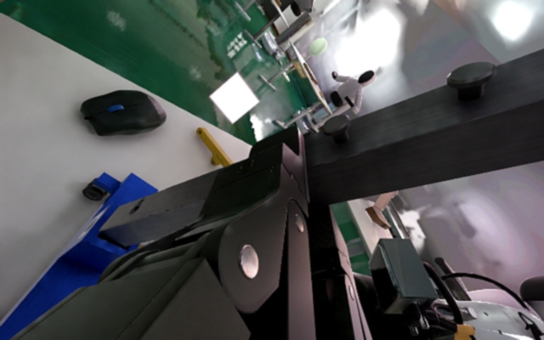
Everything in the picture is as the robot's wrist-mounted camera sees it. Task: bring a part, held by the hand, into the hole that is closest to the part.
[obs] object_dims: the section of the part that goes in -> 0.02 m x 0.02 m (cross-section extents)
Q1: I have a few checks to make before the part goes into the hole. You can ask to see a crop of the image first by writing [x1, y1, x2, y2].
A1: [60, 140, 200, 280]
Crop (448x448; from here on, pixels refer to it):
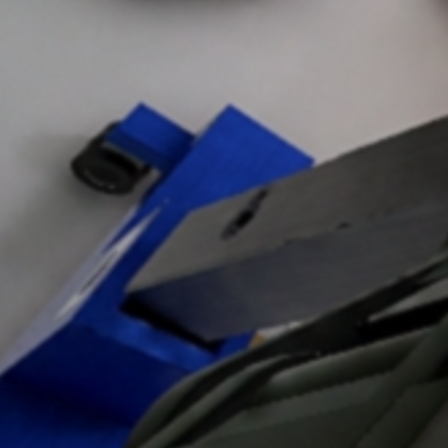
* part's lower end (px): [199, 275]
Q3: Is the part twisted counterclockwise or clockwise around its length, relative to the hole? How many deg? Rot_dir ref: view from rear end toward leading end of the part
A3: clockwise, 1.2°
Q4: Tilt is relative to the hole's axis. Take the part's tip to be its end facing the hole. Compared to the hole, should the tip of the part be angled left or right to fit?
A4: Right.
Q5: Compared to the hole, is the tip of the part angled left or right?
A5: Left.
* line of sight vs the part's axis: 26.8°
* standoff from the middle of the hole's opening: 11.3 mm
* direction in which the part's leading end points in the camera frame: [-0.85, 0.27, 0.44]
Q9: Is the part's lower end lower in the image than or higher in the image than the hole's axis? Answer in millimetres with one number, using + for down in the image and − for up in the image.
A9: 2.5
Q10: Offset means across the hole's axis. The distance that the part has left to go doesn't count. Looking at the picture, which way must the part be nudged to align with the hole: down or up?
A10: Up
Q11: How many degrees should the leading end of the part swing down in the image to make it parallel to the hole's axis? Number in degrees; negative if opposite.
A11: 7.4
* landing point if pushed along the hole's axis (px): [174, 292]
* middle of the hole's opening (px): [197, 289]
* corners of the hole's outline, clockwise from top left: [180, 226], [265, 273], [214, 355], [115, 309]
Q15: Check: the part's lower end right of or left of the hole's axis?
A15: left
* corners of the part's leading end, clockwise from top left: [190, 209], [266, 262], [208, 343], [119, 292]
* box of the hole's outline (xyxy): [115, 226, 265, 355]
